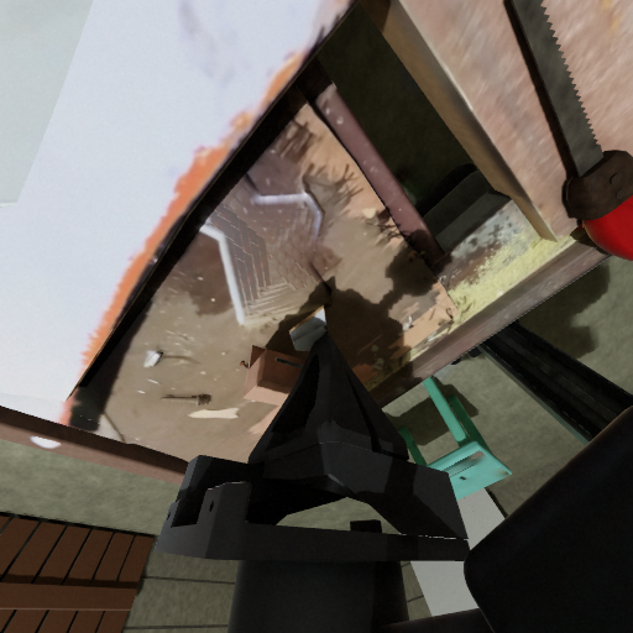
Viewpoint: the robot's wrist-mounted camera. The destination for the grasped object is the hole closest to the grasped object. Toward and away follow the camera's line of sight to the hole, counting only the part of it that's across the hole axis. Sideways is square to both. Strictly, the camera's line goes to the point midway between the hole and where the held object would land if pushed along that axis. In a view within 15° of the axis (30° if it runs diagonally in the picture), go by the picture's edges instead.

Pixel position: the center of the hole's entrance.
(292, 364)
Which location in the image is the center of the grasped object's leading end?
(299, 350)
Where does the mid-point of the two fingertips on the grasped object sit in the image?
(321, 338)
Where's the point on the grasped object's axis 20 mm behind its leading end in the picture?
(309, 330)
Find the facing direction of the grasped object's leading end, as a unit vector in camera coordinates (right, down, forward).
[-0.37, 0.73, 0.58]
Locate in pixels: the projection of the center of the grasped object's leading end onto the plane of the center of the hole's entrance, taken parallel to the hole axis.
(288, 361)
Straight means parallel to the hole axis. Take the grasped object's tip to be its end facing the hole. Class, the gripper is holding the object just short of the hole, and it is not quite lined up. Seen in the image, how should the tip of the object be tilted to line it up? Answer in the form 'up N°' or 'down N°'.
up 14°
